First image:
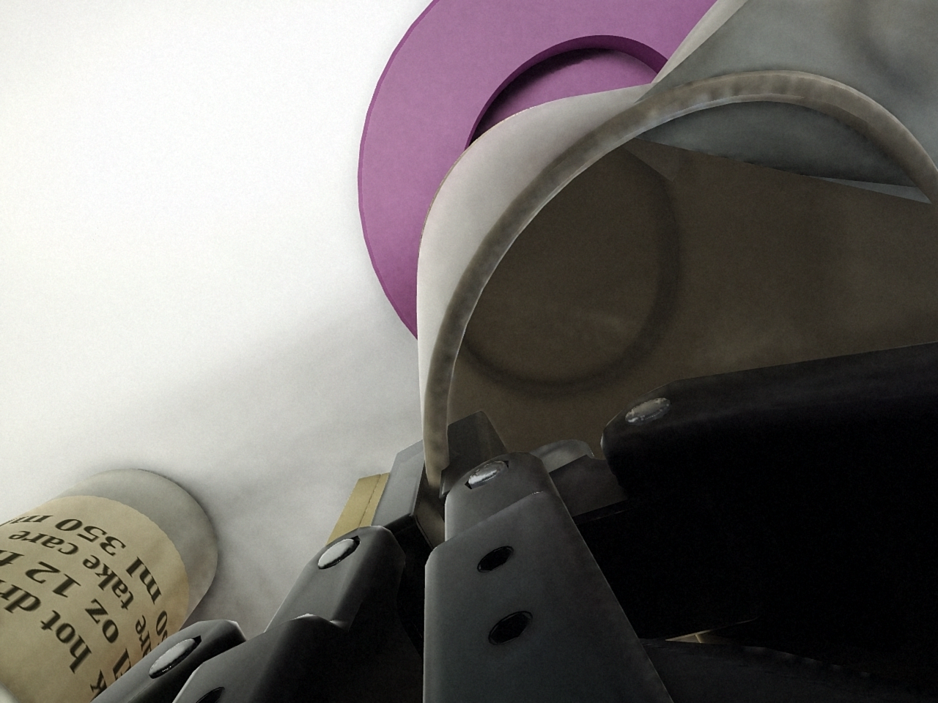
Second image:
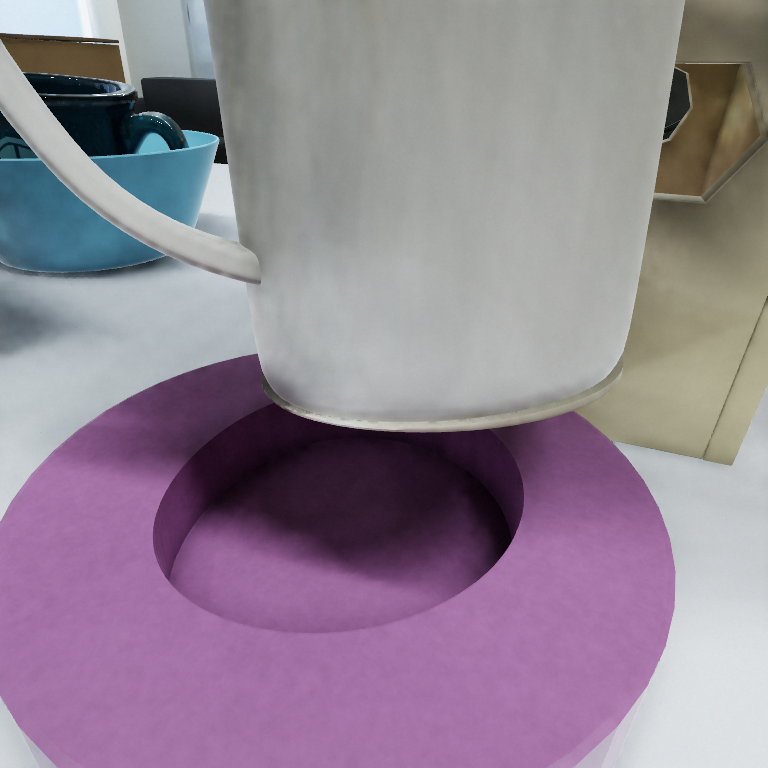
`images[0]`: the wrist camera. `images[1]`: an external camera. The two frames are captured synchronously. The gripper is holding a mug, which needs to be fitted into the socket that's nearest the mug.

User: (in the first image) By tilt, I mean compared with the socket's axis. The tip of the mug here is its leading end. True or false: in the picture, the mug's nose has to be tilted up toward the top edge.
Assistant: False
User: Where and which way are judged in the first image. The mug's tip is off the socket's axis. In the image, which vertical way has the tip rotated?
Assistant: Up
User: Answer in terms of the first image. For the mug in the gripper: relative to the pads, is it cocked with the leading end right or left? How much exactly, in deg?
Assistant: left, 0.5°
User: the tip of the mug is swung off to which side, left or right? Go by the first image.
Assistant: left
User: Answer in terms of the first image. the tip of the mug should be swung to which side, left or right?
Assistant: right
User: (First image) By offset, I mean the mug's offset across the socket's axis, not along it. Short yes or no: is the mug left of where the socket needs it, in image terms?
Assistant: Yes
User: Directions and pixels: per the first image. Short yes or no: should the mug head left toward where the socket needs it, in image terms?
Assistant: No
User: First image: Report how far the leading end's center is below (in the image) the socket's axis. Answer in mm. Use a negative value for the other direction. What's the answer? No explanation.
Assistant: 19.8
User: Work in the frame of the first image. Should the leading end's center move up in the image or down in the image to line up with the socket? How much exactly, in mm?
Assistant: up, 19.8 mm
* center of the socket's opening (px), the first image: [593, 189]
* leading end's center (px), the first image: [559, 261]
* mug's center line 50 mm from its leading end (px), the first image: [614, 311]
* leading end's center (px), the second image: [435, 359]
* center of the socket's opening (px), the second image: [341, 475]
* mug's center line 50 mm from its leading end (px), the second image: [437, 119]
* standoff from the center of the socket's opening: 26.3 mm
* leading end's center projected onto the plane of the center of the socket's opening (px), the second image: [428, 453]
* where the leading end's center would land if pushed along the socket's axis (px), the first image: [551, 254]
